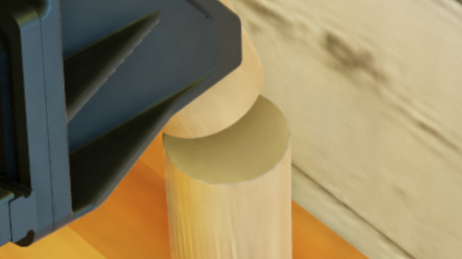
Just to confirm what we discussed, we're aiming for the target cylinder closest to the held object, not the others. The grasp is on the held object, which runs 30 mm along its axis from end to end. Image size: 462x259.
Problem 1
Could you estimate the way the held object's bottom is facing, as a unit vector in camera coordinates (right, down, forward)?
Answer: [0.29, 0.59, 0.75]
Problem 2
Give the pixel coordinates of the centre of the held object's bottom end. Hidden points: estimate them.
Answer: (203, 87)
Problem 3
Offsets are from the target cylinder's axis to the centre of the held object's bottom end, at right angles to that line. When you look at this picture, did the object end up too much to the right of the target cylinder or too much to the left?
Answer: left
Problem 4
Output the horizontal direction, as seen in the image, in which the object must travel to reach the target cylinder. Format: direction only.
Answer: right
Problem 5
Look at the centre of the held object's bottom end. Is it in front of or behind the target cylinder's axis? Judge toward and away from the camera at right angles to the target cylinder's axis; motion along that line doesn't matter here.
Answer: Behind
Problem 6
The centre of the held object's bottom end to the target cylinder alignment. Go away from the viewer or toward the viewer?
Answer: Toward
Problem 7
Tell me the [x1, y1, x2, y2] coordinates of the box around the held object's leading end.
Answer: [145, 38, 263, 138]
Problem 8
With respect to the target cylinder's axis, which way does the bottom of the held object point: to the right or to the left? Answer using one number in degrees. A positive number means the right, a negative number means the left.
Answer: 17
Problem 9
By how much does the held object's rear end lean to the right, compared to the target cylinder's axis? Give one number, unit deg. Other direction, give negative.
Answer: -17
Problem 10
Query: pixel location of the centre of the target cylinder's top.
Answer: (226, 134)
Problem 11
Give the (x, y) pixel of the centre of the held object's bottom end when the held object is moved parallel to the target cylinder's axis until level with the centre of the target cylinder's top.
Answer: (205, 114)
